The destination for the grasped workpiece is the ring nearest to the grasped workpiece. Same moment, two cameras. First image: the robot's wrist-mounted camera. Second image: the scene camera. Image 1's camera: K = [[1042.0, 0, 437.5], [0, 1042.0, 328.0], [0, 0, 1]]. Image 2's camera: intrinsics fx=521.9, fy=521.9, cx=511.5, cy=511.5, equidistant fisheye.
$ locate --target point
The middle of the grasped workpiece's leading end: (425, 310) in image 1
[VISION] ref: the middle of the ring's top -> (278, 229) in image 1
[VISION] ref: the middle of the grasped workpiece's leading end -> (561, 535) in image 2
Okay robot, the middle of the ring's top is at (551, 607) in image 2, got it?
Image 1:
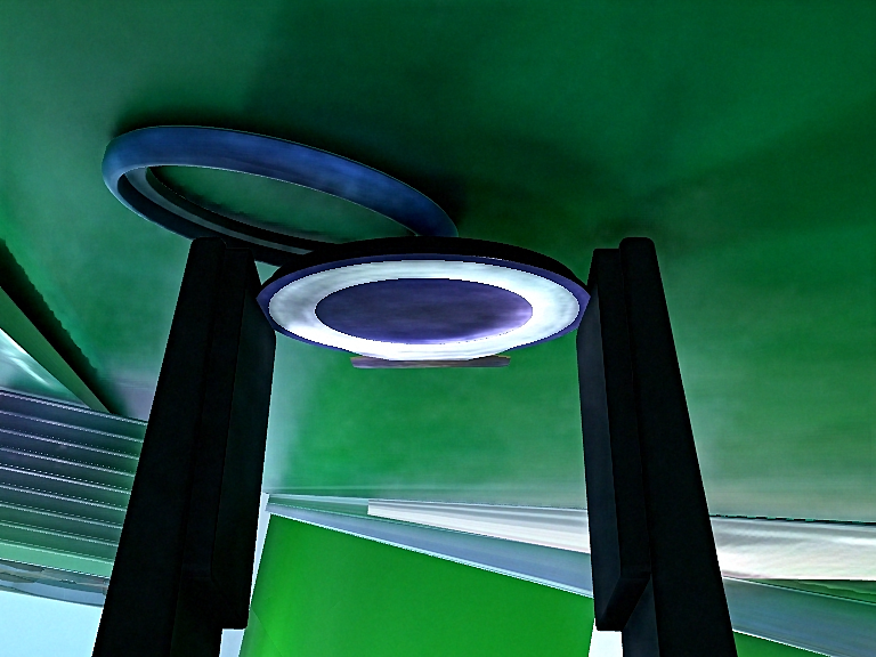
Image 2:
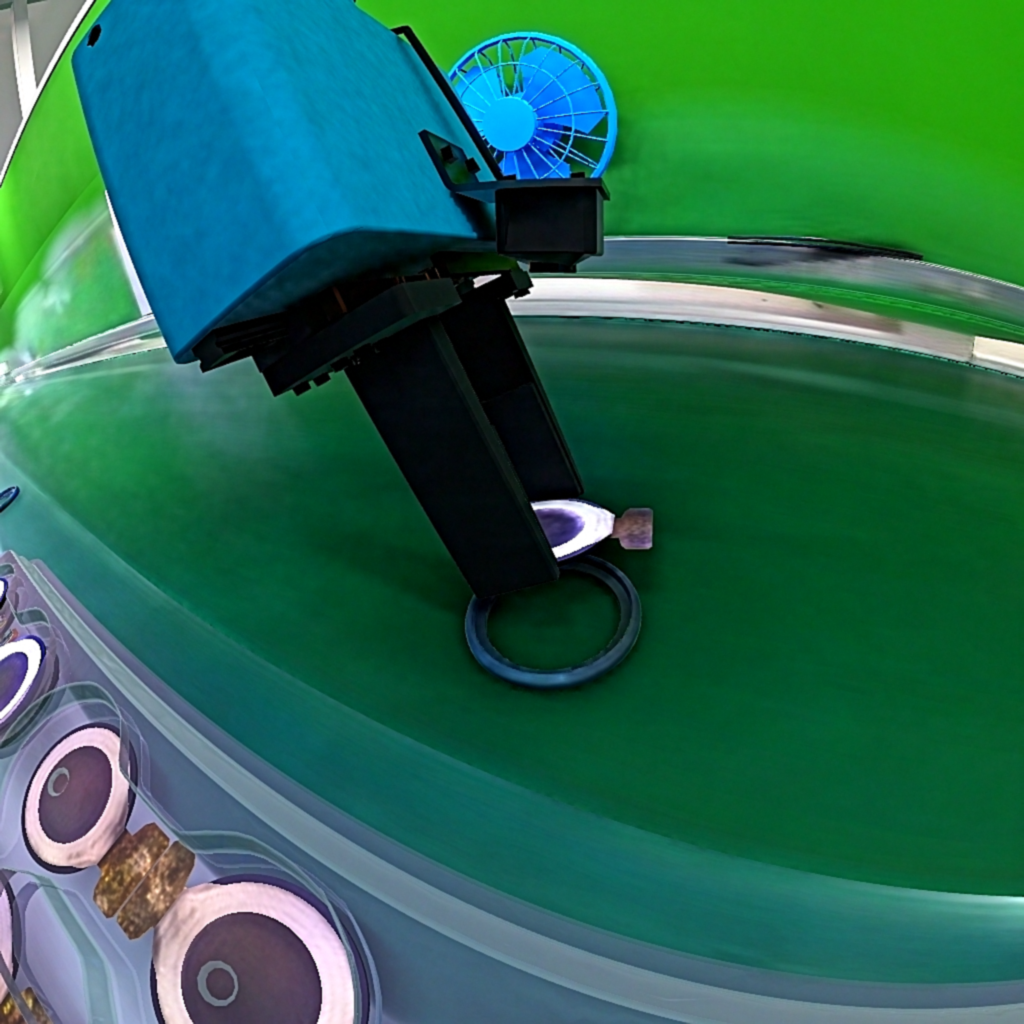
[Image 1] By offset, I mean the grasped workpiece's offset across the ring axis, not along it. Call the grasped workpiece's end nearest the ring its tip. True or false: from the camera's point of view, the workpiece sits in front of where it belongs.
True
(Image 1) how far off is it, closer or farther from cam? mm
closer, 3 mm
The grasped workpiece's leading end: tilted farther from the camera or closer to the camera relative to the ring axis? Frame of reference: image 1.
Farther
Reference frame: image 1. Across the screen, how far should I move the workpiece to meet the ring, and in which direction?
22 mm to the left
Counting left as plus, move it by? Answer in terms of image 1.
22 mm
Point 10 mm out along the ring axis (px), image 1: (262, 298)
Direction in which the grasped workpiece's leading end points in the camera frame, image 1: [0.00, -0.96, 0.29]
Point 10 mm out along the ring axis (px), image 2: (547, 582)
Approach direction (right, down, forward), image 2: [0.15, 0.79, 0.59]
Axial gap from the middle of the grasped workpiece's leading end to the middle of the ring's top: 7 mm
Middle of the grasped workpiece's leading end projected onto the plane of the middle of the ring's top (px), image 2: (563, 553)
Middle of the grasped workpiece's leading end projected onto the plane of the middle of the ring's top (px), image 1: (436, 259)
